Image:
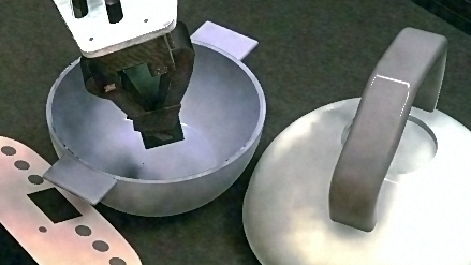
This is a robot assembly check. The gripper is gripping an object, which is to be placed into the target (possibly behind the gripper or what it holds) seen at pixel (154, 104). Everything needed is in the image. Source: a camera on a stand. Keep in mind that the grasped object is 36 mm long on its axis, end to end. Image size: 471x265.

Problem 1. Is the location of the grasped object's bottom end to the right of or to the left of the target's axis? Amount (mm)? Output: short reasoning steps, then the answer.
Bottom at [159, 123], target at [154, 104]
Gap along the axis ≈ 2.7 mm
Pushed straight in, it lands at [159, 126]
Its miss has a component of 5.6 px right
Scale that way ≈ 1.82 px/mm
Offset = 5.6 / 1.82 = 3.1 mm
Answer: 3.1 mm right
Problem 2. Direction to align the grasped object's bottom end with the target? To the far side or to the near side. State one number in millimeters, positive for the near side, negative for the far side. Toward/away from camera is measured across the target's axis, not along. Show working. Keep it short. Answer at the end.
Bottom at [159, 123], target at [154, 104]
Gap along the axis ≈ 2.7 mm
Pushed straight in, it lands at [159, 126]
Its miss has a component of 22.8 px to the near side
Scale that way ≈ 1.24 px/mm
Offset = 22.8 / 1.24 = 18.4 mm
Answer: -18.4
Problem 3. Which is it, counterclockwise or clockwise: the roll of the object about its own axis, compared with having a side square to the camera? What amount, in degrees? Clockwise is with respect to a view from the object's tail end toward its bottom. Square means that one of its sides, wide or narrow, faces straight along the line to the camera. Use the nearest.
1 degree clockwise
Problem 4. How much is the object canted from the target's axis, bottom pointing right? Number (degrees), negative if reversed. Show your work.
Bottom at [159, 123]
30 mm back along its center line: [149, 84]
If it were straight, that would be at [160, 82]
The difference has a component of 10.6 px left
At about 1.91 px/mm, that's 10.6 / 1.91 = 5.5 mm
Its tail end leans asin(5.5 / 30) = 11° that way, so its bottom points right
Answer: 11
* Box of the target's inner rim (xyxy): [51, 37, 260, 178]
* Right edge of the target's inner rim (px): [260, 102]
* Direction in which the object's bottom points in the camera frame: [0.31, 0.64, 0.70]
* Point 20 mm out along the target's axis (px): [154, 77]
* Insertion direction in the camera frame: [0.12, 0.68, 0.73]
